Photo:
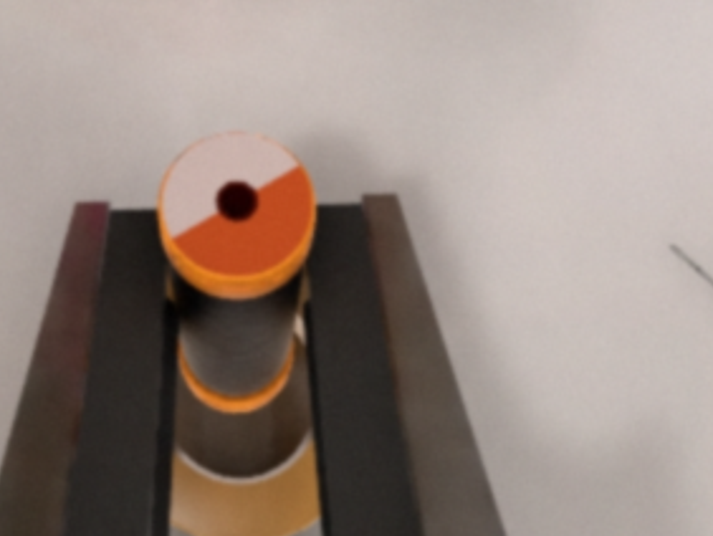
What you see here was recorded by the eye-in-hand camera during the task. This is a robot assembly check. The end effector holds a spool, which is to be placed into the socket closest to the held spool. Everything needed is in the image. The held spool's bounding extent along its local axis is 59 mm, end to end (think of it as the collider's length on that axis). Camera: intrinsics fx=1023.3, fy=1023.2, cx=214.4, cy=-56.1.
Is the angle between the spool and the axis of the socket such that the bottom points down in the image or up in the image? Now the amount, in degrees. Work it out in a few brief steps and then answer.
Bottom at (235, 352)
50 mm back along its center line: (236, 230)
If it were straight, that would be at (234, 327)
The difference has a component of 98.4 px up in the image
At about 9.13 px/mm, that's 98.4 / 9.13 = 10.8 mm
Its rear end leans asin(10.8 / 50) = 12° that way, so its bottom points down in the image
=> down, 12 degrees

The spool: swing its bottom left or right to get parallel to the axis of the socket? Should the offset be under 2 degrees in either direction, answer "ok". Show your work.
Bottom at (235, 352)
50 mm back along its center line: (236, 230)
If it were straight, that would be at (234, 327)
The difference has a component of 2.8 px right
At about 8.74 px/mm, that's 2.8 / 8.74 = 0.3 mm
Its rear end leans asin(0.3 / 50) = 0° that way
=> ok

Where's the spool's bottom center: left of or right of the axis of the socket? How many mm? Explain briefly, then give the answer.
Bottom at (235, 352), socket at (236, 381)
Gap along the axis ≈ 3.1 mm
Pushed straight in, it lands at (235, 353)
Its miss has a component of 0.5 px left
Scale that way ≈ 6.33 px/mm
Offset = 0.5 / 6.33 = 0.1 mm
=> left, 0.1 mm

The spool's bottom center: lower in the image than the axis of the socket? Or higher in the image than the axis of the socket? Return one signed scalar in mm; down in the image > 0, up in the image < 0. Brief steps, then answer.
Bottom at (235, 352), socket at (236, 381)
Gap along the axis ≈ 3.1 mm
Pushed straight in, it lands at (235, 353)
Its miss has a component of 27.6 px up in the image
Scale that way ≈ 6.84 px/mm
Offset = 27.6 / 6.84 = 4.0 mm
=> -4.0
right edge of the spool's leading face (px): (292, 352)
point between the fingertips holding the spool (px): (238, 274)
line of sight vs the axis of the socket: 2 degrees
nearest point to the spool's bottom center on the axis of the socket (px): (236, 380)
